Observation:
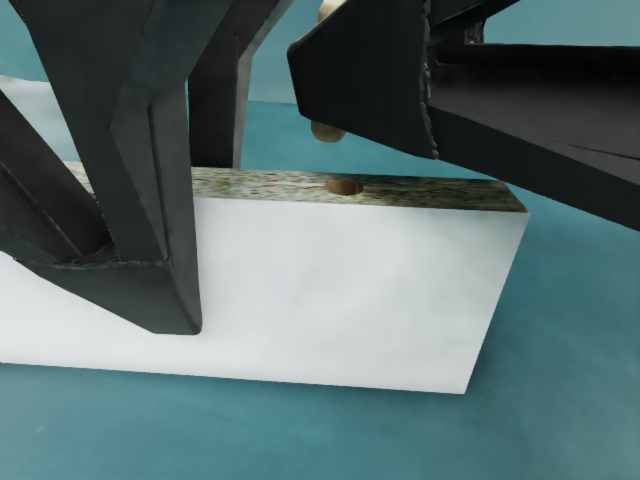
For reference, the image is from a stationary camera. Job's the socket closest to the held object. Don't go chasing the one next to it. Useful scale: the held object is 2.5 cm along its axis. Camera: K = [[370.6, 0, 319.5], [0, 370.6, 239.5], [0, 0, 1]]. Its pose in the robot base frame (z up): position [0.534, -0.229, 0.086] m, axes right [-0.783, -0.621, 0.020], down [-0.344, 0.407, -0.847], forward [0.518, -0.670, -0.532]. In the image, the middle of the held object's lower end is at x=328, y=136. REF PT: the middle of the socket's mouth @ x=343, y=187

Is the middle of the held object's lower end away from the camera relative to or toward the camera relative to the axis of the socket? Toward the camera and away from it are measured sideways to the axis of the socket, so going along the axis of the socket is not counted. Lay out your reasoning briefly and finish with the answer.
Lower end at x=328, y=136, socket at x=343, y=187
Gap along the axis ≈ 8.2 mm
Pushed straight in, it lands at x=327, y=173
Its miss has a component of 13.3 px away from the camera
Scale that way ≈ 1.82 px/mm
Offset = 13.3 / 1.82 = 7.3 mm
=> away
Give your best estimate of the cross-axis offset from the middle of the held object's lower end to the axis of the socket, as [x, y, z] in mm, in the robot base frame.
[-7.3, 3.8, 0.0]
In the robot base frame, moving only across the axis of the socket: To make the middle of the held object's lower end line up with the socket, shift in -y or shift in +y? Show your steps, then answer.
Move right ≈ 3.7 mm, along [-0.81, -0.58, 0.00]
Move away from the camera ≈ -7.3 mm, along [0.58, -0.81, 0.00]
y: 3.7 × -0.58 + -7.3 × -0.81 = 3.8 mm
=> +y
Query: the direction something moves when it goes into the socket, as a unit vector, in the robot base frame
[0.00, 0.00, -1.00]
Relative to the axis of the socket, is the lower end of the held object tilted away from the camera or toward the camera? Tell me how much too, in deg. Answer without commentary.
away, 9°
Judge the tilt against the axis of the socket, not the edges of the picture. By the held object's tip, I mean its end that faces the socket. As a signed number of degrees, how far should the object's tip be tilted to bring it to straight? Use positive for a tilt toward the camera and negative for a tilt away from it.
+9°
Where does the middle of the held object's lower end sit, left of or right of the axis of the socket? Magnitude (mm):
left, 3.7 mm
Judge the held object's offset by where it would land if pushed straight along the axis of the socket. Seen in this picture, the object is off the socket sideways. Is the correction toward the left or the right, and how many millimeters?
Toward the right, 3.7 mm
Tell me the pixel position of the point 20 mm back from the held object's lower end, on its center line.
x=338, y=32
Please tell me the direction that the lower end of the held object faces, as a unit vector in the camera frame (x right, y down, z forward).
[-0.08, 0.75, 0.66]
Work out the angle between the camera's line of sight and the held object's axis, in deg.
64°
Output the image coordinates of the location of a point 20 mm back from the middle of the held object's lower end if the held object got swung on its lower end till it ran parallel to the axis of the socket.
x=331, y=29
